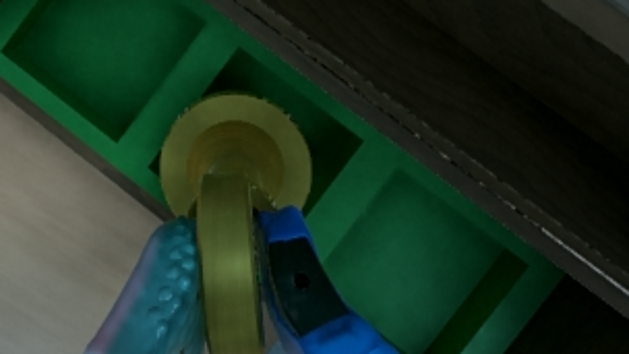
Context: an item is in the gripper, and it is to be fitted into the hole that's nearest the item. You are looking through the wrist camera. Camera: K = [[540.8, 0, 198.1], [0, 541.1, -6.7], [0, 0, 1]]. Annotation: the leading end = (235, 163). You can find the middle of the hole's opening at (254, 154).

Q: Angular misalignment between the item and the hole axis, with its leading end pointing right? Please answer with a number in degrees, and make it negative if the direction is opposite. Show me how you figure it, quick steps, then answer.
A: Leading end at (235, 163)
50 mm back along its center line: (232, 239)
If it were straight, that would be at (233, 244)
The difference has a component of 0.7 px left
At about 5.54 px/mm, that's 0.7 / 5.54 = 0.1 mm
Its rear end leans asin(0.1 / 50) = 0° that way
Final answer: 0
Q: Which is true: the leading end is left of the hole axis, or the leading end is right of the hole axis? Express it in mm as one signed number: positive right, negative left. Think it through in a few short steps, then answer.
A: Leading end at (235, 163), hole at (254, 154)
Gap along the axis ≈ 3.7 mm
Pushed straight in, it lands at (235, 159)
Its miss has a component of 19.3 px left
Scale that way ≈ 3.59 px/mm
Offset = 19.3 / 3.59 = 5.4 mm
Final answer: -5.4
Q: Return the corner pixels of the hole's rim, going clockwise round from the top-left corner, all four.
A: (238, 45), (365, 140), (270, 265), (146, 167)
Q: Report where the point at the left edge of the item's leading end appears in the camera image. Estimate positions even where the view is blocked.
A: (162, 164)
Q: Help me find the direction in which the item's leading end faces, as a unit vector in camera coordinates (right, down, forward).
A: [0.08, 0.04, 1.00]
